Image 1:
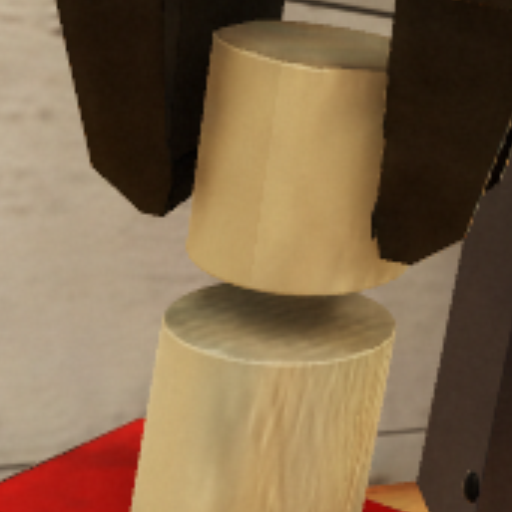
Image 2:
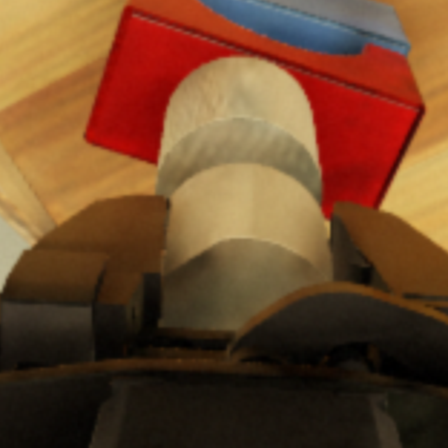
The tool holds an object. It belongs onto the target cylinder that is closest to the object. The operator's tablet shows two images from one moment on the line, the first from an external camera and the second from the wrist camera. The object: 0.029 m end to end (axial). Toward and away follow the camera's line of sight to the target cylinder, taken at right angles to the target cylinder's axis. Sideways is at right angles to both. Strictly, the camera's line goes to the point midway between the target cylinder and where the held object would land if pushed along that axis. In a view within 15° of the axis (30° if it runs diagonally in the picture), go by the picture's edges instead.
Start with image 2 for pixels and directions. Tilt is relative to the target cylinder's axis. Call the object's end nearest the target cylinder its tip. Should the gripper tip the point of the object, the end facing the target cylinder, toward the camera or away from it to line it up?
Toward the camera
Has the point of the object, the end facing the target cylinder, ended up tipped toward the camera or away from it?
Away from it
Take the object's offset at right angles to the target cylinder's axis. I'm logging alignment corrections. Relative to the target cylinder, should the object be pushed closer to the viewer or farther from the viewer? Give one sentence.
It should be pushed closer to the viewer.
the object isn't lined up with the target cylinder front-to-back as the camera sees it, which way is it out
back, away from the camera
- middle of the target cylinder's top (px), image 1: x=286, y=315
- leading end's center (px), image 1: x=304, y=251
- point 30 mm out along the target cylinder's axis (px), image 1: x=324, y=96
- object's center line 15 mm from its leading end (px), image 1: x=320, y=148
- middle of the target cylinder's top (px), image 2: x=238, y=195
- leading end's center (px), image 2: x=241, y=242
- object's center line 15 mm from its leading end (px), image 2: x=241, y=283
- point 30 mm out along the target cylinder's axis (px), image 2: x=238, y=289
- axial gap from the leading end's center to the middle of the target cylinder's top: 7.3 mm
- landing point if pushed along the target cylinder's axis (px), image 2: x=241, y=221
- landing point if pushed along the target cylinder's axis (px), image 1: x=295, y=301
